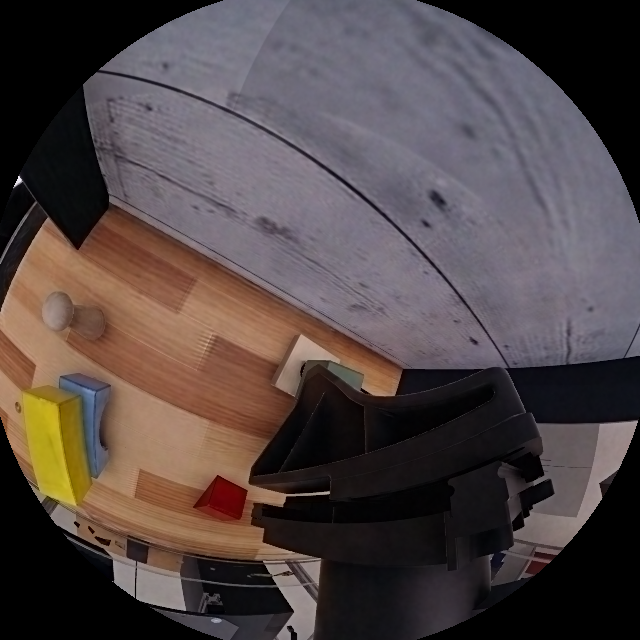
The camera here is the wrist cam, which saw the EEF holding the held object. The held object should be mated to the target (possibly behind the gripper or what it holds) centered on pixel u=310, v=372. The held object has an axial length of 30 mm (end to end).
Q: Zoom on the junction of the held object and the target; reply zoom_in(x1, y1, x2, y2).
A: zoom_in(210, 290, 390, 470)
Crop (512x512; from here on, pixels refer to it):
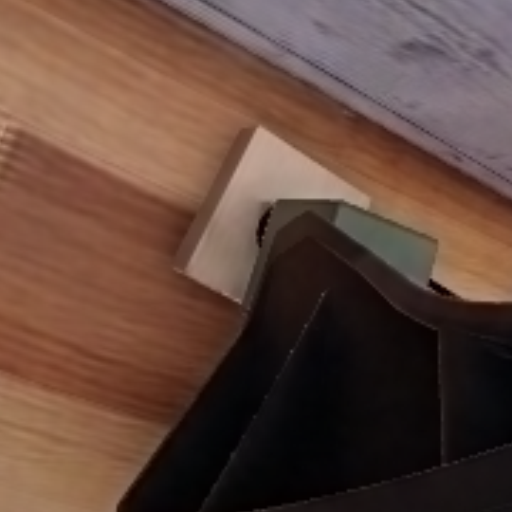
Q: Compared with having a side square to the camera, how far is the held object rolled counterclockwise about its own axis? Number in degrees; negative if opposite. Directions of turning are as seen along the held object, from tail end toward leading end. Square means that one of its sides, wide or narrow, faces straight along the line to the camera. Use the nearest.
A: -6
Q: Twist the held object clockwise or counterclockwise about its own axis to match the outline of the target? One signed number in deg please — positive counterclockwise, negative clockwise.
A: -8
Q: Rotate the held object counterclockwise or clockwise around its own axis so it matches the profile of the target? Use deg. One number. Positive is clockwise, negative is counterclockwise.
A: 8
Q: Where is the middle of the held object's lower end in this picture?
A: [305, 271]
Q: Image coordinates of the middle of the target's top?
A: [285, 233]
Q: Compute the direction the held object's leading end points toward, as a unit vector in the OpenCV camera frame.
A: [-0.51, 0.14, 0.85]
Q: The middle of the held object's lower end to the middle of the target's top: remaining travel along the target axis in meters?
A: 0.0150 m
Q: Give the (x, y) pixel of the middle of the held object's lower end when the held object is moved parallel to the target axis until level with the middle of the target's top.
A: [277, 265]
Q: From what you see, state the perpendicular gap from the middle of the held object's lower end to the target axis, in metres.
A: 0.0088 m
